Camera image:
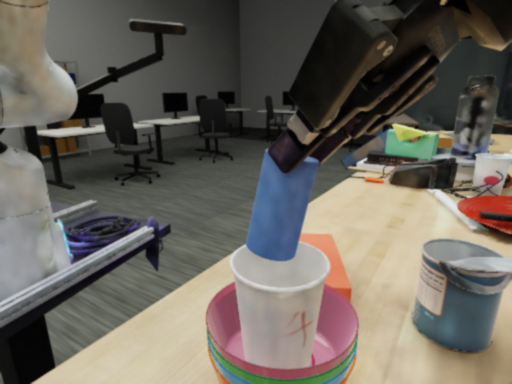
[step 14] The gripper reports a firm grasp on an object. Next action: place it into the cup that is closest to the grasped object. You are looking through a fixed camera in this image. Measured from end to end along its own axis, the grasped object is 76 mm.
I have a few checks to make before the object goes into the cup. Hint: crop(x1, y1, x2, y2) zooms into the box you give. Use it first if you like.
crop(130, 130, 350, 350)
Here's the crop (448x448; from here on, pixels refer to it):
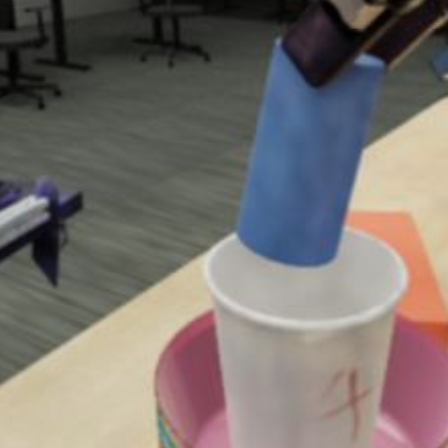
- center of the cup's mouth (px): [304, 265]
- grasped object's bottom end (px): [286, 241]
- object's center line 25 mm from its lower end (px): [301, 181]
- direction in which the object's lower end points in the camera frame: [-0.21, 0.94, 0.27]
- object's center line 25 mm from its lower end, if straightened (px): [286, 180]
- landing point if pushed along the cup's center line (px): [285, 257]
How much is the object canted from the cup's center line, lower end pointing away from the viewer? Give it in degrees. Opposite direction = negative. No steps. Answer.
-1
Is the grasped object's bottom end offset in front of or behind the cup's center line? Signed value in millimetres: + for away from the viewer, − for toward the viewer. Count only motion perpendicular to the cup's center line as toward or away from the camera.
+6
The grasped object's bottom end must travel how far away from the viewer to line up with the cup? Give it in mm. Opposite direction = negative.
-6
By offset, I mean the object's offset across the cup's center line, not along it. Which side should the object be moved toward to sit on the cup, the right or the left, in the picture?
right
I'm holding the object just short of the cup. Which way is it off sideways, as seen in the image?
Left.
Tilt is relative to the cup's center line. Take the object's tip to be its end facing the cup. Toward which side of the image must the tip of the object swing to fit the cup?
Right
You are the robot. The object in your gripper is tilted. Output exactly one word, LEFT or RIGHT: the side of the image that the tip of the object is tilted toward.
LEFT
